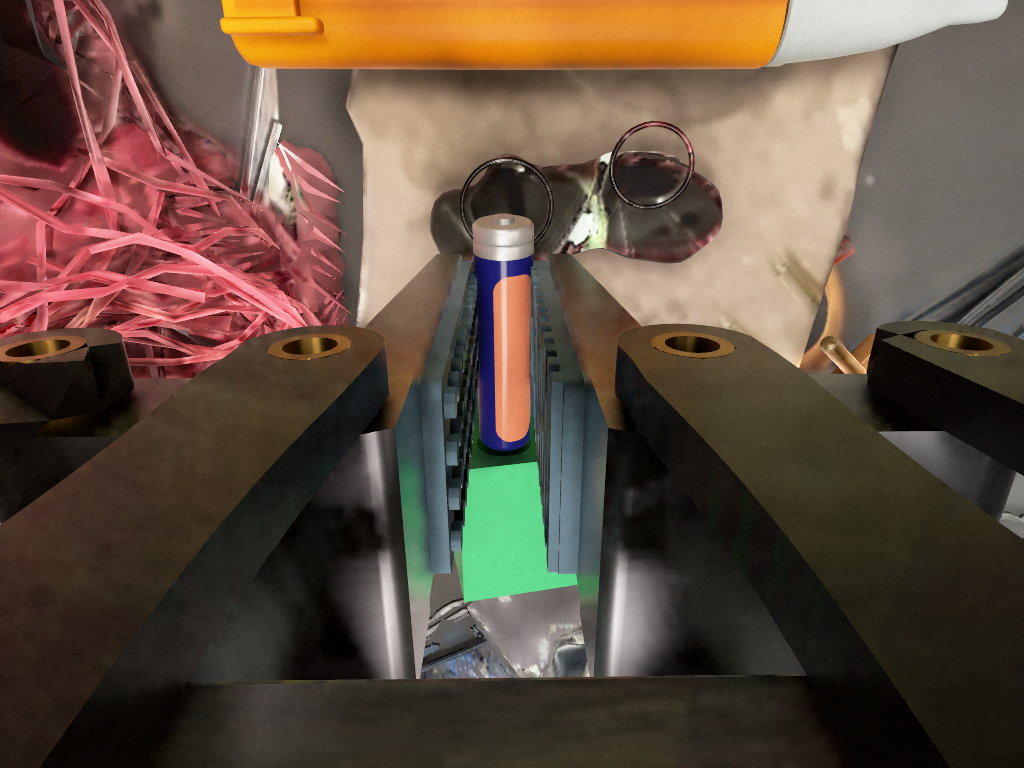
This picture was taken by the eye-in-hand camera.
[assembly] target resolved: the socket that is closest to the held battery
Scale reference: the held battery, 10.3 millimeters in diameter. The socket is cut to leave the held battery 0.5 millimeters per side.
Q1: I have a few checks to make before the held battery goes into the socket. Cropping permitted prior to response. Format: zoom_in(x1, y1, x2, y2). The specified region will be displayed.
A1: zoom_in(300, 210, 580, 490)
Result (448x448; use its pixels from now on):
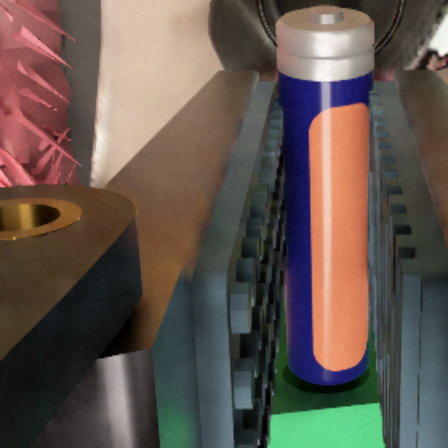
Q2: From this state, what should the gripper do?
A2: Tilt the held battery's back end 8° to the far side, pivoting on its leading end. Shift the held battery 2.3 mm to the far side. Then push it straight in.
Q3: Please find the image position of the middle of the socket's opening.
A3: (326, 372)
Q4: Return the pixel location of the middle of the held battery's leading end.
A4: (328, 363)
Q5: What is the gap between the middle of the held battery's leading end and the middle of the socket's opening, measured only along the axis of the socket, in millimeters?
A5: 2.4
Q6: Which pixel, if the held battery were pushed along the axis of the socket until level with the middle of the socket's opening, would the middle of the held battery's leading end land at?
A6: (328, 381)
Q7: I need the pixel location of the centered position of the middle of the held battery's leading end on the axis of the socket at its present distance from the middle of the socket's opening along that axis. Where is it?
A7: (326, 355)
